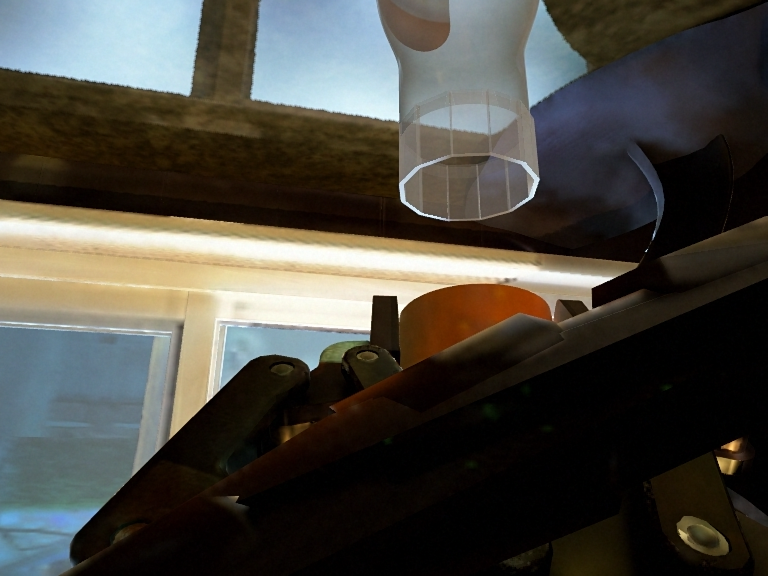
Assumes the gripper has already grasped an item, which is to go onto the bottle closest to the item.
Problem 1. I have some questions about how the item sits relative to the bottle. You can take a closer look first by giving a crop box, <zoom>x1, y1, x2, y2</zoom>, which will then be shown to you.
<zoom>240, 80, 580, 420</zoom>
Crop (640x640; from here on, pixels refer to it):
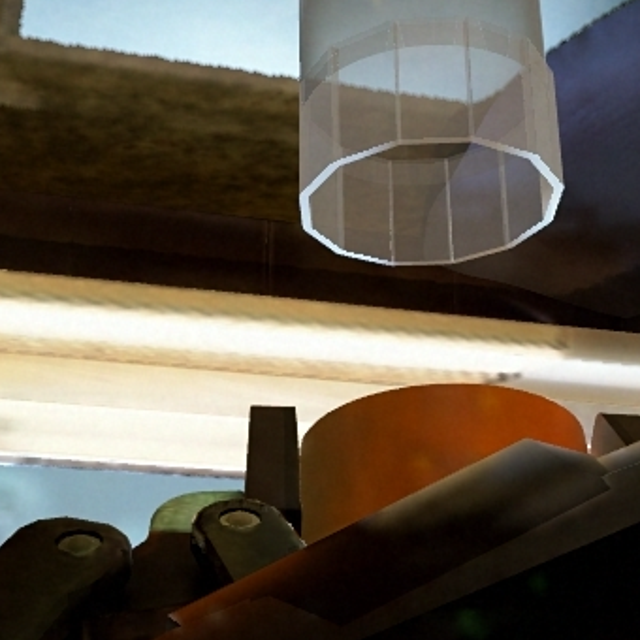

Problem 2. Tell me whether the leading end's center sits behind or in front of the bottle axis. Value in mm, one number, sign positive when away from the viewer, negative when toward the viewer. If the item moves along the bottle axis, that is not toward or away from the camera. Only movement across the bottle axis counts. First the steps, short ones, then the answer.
Leading end at (439, 447), bottle at (427, 208)
Gap along the axis ≈ 34.1 mm
Pushed straight on, it lands at (431, 256)
Its miss has a component of 47.4 px away from the viewer
Scale that way ≈ 2.84 px/mm
Offset = 47.4 / 2.84 = 16.7 mm
Answer: 16.7

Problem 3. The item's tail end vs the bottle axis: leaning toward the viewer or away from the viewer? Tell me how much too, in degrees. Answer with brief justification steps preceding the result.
Leading end at (439, 447)
10 mm back along its center line: (443, 505)
If it were straight, that would be at (442, 508)
The difference has a component of 2.0 px toward the viewer
At about 1.42 px/mm, that's 2.0 / 1.42 = 1.4 mm
Its tail end leans asin(1.4 / 10) = 8° that way, so its leading end points away from the viewer
Answer: Toward, 8 degrees

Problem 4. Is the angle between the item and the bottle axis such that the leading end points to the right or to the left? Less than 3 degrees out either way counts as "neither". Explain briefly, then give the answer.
Leading end at (439, 447)
10 mm back along its center line: (443, 505)
If it were straight, that would be at (442, 508)
The difference has a component of 1.1 px to the right
At about 6.44 px/mm, that's 1.1 / 6.44 = 0.2 mm
Its tail end leans asin(0.2 / 10) = 1° that way, so its leading end points to the left
Answer: neither

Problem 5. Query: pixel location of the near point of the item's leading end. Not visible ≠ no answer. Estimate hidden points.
(436, 382)

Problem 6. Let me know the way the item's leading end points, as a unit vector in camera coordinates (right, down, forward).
[0.02, -0.89, 0.46]

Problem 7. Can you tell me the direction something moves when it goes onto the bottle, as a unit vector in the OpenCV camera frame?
[0.01, -0.94, 0.33]

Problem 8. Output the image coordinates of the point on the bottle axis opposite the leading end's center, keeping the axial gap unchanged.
(437, 416)
